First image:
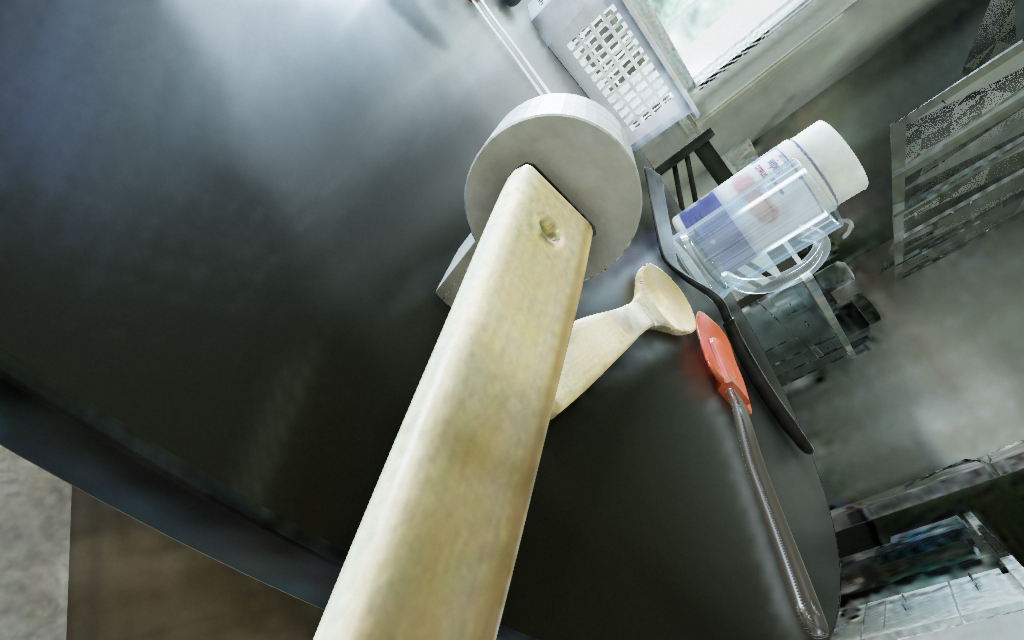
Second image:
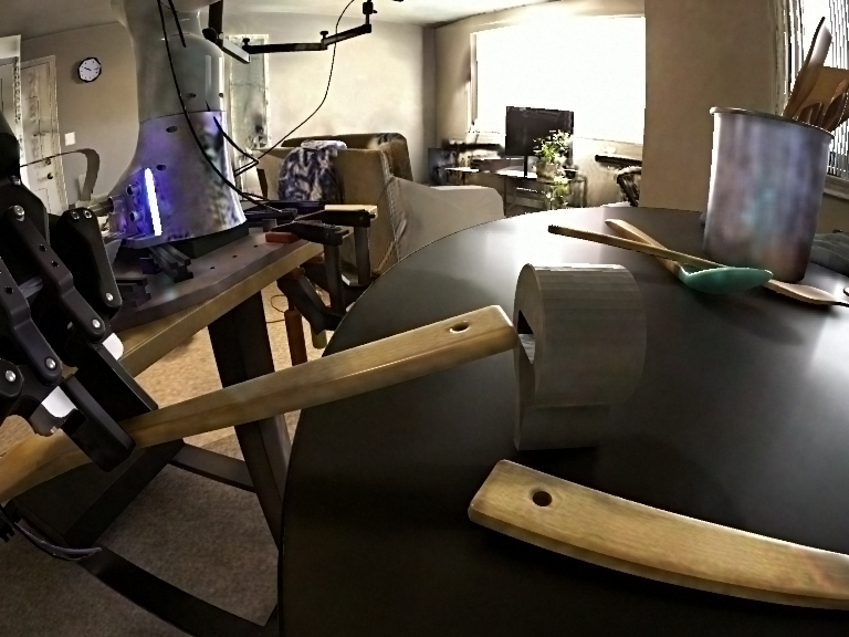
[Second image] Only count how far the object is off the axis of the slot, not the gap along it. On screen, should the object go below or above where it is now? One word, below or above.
below
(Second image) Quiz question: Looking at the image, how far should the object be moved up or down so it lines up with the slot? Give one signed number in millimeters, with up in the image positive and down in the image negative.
-4.0 mm
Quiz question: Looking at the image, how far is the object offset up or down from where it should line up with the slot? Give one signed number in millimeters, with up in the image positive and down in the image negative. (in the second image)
+4.0 mm
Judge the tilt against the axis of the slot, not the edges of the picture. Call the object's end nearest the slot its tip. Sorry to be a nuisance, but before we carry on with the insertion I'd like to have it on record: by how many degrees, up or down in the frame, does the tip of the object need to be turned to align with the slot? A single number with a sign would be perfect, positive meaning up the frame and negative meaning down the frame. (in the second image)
-17°
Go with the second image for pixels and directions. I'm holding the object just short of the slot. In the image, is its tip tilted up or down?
Up
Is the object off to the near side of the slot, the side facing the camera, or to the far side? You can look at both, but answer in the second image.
far
